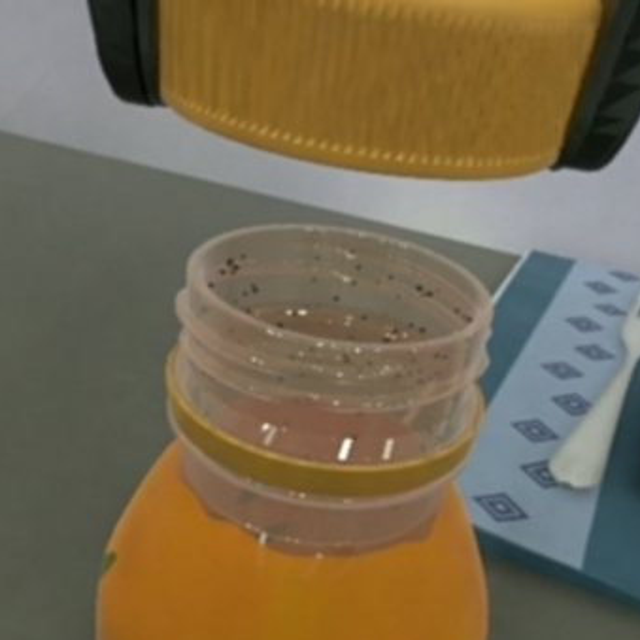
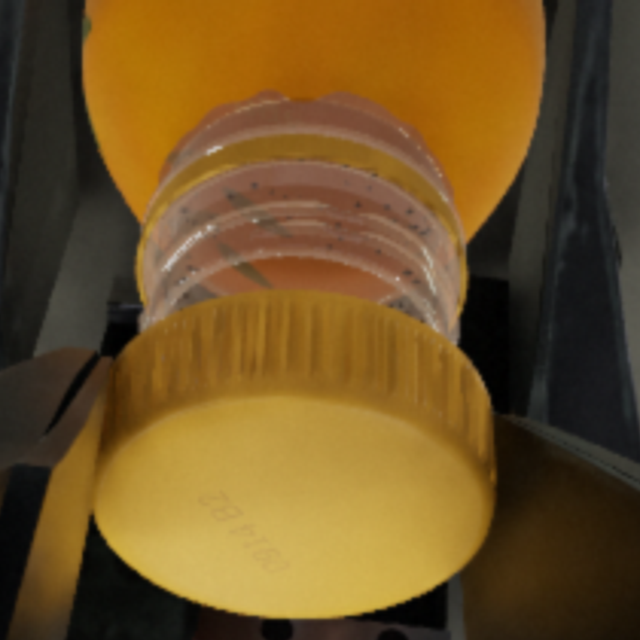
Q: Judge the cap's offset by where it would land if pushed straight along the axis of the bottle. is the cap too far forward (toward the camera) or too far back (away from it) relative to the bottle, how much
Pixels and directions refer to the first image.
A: too far back, 5 mm
